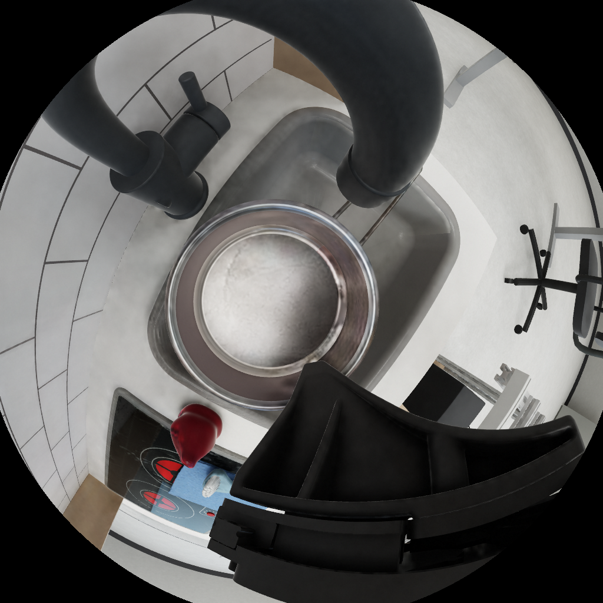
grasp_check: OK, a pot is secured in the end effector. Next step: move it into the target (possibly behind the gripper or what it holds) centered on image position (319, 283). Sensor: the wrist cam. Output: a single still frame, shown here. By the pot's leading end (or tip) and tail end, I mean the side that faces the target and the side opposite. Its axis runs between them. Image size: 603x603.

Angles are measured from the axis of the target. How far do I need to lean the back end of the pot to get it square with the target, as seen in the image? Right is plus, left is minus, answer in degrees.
-4°

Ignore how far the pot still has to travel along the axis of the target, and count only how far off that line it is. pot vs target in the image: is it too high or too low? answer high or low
low

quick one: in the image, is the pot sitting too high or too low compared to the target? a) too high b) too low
b

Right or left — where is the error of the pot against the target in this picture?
Left
